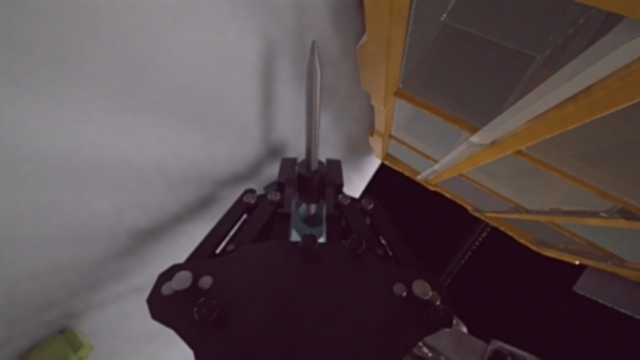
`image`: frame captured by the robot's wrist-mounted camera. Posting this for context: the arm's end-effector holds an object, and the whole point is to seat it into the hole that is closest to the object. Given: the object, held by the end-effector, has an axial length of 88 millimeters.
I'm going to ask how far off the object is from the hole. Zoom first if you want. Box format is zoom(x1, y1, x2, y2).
zoom(260, 130, 380, 250)
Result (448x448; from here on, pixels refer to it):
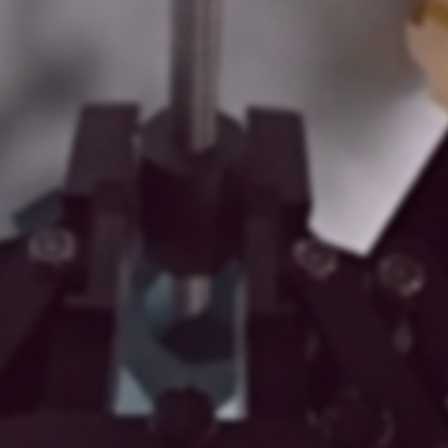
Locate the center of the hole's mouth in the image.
(203, 309)
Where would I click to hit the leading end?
(188, 308)
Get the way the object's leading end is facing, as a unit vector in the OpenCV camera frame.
[-0.04, 0.73, 0.68]
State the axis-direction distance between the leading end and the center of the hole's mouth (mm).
1.3 mm
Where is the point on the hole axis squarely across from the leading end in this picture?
(203, 306)
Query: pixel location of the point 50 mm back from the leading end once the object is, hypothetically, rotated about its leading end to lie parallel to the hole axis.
(189, 134)
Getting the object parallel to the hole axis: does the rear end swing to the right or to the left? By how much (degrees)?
0 degrees
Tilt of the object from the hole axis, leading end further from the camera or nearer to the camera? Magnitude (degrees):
nearer, 18 degrees
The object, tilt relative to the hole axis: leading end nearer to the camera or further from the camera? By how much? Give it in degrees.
nearer, 18 degrees
